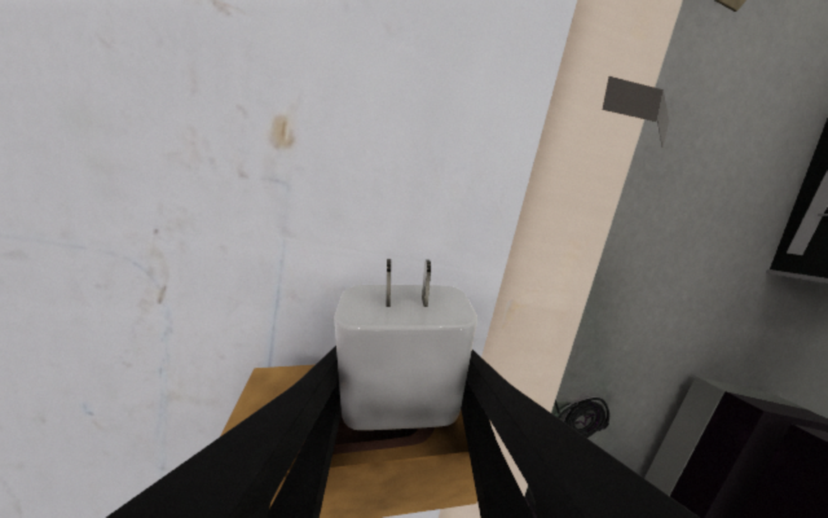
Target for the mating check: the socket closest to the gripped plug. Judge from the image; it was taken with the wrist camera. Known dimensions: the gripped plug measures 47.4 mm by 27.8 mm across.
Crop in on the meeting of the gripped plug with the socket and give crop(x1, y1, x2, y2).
crop(190, 158, 550, 518)
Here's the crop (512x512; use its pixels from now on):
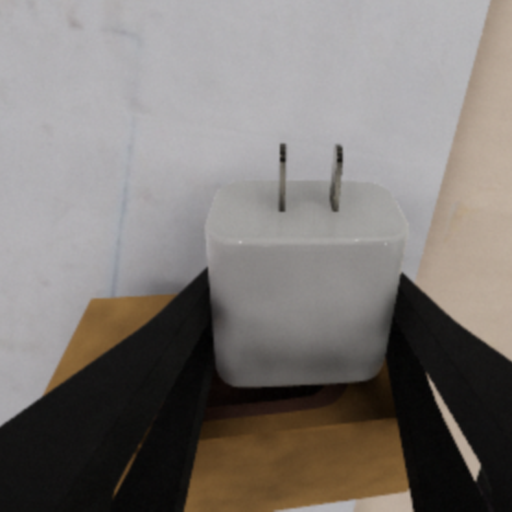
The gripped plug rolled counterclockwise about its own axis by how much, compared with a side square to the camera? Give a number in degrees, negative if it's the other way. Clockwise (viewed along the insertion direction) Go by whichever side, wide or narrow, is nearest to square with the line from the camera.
5.2
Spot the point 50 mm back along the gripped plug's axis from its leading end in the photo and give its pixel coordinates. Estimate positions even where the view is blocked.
(308, 200)
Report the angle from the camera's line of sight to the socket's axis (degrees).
32.1 degrees
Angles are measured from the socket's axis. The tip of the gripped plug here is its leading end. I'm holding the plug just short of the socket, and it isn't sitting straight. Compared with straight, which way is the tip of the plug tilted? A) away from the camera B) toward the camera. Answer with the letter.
B
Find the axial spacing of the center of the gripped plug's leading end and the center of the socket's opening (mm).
4.2 mm
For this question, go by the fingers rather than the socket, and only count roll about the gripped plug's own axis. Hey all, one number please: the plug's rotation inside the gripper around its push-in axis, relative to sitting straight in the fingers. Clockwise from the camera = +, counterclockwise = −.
-2.7°
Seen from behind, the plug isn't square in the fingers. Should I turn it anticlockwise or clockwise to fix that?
clockwise
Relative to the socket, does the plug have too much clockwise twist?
Yes.
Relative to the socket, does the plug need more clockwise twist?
No.
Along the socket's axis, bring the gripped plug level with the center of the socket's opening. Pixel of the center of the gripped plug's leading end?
(299, 351)
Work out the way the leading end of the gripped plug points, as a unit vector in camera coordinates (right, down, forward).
[-0.06, 0.92, 0.38]
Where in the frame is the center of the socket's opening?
(246, 349)
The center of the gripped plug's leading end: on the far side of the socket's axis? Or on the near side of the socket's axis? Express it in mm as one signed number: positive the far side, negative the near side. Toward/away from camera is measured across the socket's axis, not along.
-1.7
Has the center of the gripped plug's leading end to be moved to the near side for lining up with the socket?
no
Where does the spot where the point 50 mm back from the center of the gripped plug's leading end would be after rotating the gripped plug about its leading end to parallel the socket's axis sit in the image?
(309, 212)
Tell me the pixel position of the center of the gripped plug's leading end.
(300, 342)
